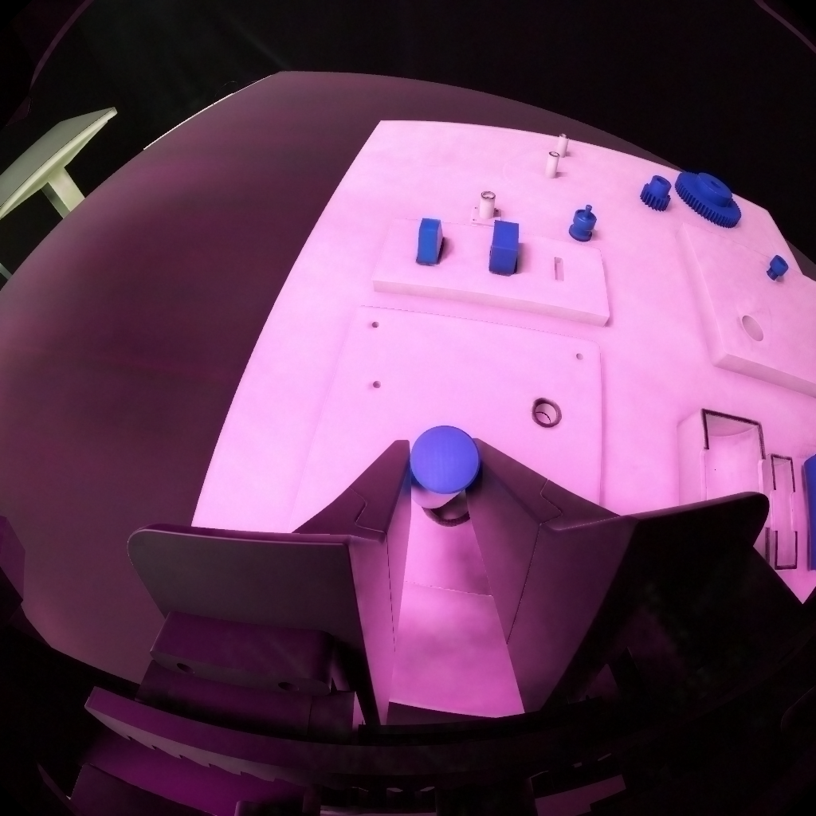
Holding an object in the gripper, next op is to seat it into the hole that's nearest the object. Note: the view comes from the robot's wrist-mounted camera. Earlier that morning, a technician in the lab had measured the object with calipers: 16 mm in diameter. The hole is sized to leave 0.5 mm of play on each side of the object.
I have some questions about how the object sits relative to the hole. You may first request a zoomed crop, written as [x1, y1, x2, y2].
[360, 420, 510, 570]
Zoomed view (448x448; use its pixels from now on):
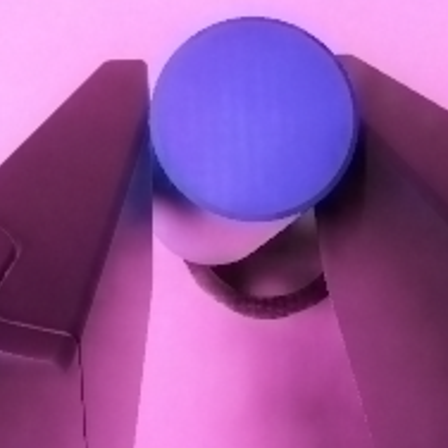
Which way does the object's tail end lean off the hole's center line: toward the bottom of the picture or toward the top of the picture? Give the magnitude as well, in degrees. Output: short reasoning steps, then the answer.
Lower end at (211, 197)
30 mm back along its center line: (233, 157)
If it were straight, that would be at (209, 129)
The difference has a component of 28.1 px toward the bottom of the picture
At about 10.43 px/mm, that's 28.1 / 10.43 = 2.7 mm
Its tail end leans asin(2.7 / 30) = 5° that way, so its lower end points toward the top of the picture
So: Down, 5°
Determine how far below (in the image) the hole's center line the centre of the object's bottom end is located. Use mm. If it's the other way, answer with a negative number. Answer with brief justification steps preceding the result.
Lower end at (211, 197), hole at (268, 225)
Gap along the axis ≈ 1.8 mm
Pushed straight in, it lands at (211, 200)
Its miss has a component of 25.9 px toward the top of the picture
Scale that way ≈ 8.2 px/mm
Offset = 25.9 / 8.2 = 3.2 mm
So: -3.2
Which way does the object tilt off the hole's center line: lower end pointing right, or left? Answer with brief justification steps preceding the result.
Lower end at (211, 197)
30 mm back along its center line: (233, 157)
If it were straight, that would be at (209, 129)
The difference has a component of 23.8 px right
At about 10.83 px/mm, that's 23.8 / 10.83 = 2.2 mm
Its tail end leans asin(2.2 / 30) = 4° that way, so its lower end points left
So: Left
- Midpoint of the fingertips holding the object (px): (216, 109)
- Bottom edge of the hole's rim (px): (270, 296)
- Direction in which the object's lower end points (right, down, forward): [-0.01, 0.32, 0.95]
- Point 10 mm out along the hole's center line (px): (271, 208)
